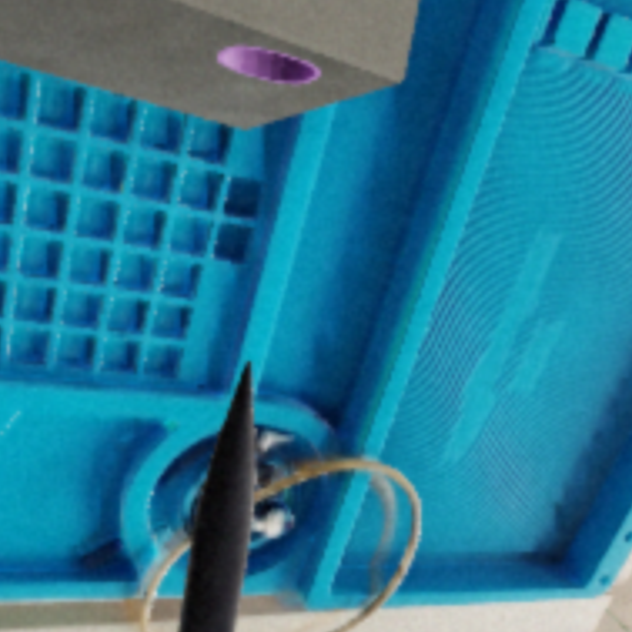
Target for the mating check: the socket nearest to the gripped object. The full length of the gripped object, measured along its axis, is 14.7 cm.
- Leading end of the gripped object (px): (248,361)
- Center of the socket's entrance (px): (268,66)
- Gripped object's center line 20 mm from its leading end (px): (220,539)
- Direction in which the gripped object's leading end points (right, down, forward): [0.15, -0.97, -0.21]

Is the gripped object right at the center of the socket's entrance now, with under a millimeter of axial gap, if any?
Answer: No
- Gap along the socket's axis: 28.1 mm
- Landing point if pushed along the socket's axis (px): (296,76)
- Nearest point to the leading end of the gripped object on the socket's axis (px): (221,358)

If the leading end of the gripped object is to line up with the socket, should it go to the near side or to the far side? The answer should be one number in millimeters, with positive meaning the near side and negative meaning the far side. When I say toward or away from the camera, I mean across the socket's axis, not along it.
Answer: 1.7

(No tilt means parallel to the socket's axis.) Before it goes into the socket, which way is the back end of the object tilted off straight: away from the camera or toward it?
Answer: The back end is tilted 4° away from the camera.

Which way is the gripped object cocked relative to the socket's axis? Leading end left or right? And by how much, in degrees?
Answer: 1 degree left

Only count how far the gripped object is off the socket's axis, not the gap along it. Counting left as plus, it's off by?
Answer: -2.8 mm

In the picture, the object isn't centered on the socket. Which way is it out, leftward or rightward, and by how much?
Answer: Rightward, 2.8 mm
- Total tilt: 4 degrees
